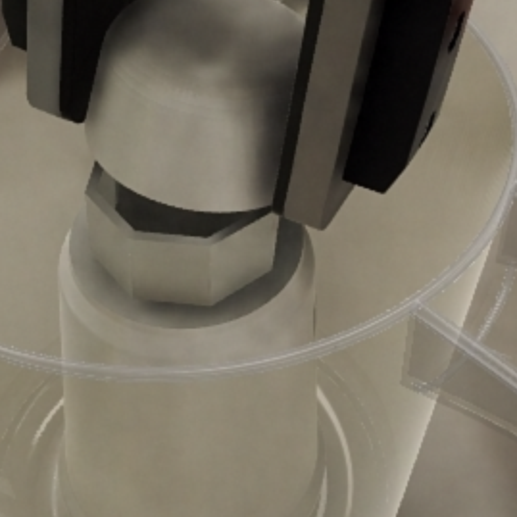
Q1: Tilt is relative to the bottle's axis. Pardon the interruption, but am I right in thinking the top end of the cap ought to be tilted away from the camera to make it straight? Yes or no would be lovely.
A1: No

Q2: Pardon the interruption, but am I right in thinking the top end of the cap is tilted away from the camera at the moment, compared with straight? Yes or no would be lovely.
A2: Yes

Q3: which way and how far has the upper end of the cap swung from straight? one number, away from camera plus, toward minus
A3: +3°

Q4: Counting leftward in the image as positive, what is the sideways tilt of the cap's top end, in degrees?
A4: -7°

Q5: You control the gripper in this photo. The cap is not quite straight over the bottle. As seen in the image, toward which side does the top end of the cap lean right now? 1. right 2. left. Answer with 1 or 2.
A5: 1

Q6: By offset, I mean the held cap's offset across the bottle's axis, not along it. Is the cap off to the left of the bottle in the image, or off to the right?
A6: It's off to the right.

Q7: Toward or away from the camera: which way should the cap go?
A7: Toward the camera

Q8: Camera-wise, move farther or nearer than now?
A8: Nearer

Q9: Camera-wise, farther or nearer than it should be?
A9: Farther
